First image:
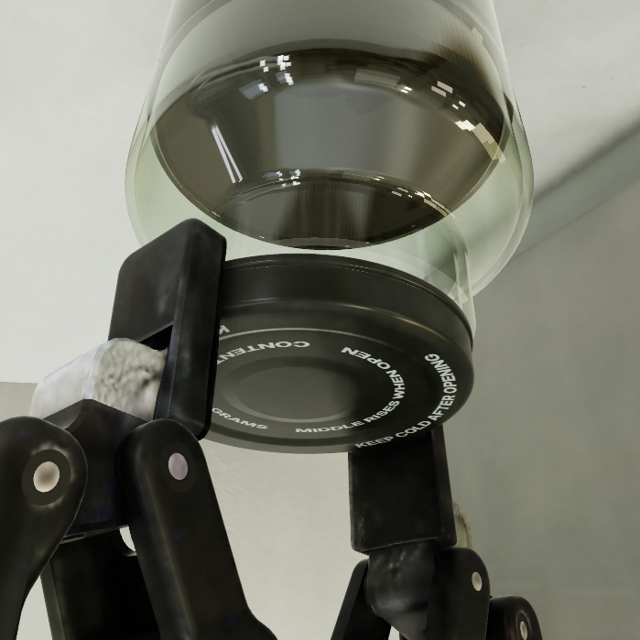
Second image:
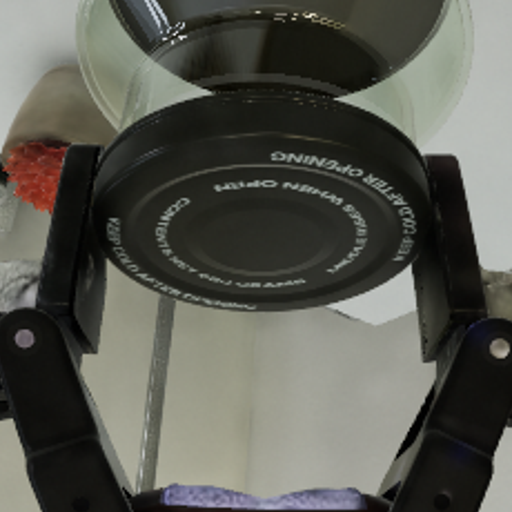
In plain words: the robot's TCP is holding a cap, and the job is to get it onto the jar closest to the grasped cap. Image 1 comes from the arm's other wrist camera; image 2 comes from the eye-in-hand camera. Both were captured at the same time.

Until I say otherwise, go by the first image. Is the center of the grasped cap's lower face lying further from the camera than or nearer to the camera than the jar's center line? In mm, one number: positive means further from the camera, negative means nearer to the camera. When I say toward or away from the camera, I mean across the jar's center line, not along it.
2.9

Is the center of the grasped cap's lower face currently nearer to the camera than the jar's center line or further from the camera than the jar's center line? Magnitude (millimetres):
Further, 2.9 mm

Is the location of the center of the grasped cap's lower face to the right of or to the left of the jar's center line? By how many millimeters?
Left, 4.0 mm

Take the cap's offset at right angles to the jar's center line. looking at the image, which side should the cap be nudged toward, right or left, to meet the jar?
right

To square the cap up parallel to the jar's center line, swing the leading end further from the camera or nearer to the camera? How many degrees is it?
Further, 3 degrees
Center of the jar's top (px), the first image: [318, 334]
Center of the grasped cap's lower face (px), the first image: [298, 350]
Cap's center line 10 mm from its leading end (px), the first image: [297, 396]
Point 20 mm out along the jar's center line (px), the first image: [316, 427]
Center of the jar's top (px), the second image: [265, 178]
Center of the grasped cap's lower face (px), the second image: [261, 200]
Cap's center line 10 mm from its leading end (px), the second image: [261, 244]
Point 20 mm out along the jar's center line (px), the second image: [258, 267]
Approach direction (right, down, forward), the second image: [0.06, -0.73, 0.68]
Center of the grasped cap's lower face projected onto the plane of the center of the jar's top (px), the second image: [262, 192]
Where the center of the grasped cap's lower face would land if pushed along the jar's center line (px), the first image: [298, 341]
